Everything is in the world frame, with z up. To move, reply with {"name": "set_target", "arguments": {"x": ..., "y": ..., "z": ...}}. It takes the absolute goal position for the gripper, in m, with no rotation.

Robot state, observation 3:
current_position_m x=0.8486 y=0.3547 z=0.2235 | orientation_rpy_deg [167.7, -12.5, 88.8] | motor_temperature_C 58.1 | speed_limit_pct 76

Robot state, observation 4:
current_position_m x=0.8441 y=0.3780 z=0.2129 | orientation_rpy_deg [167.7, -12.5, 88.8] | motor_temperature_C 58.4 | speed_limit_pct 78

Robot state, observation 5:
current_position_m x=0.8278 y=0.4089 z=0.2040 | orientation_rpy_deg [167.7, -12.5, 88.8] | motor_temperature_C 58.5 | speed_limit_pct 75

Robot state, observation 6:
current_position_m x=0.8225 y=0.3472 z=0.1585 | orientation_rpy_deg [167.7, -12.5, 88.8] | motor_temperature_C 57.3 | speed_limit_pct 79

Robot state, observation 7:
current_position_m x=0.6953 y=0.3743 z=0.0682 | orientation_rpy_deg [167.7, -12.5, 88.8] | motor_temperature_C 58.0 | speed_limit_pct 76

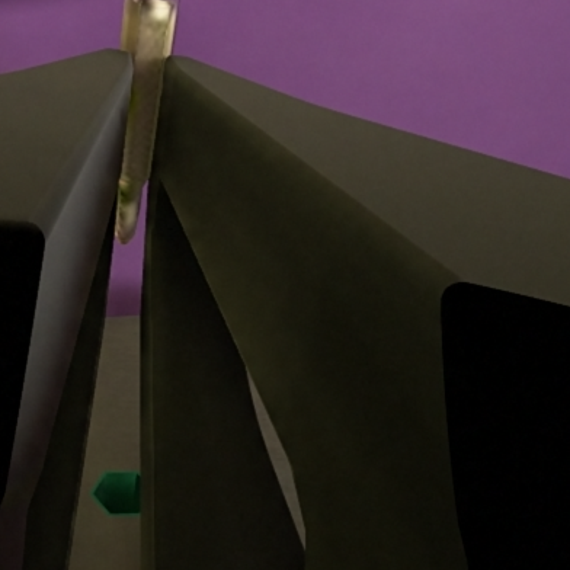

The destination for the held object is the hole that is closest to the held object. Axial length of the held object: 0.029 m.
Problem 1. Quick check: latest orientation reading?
[167.7, -12.5, 88.8]

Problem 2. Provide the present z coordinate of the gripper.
0.0682

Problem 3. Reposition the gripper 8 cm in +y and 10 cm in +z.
{"name": "set_target", "arguments": {"x": 0.6953, "y": 0.4543, "z": 0.1682}}
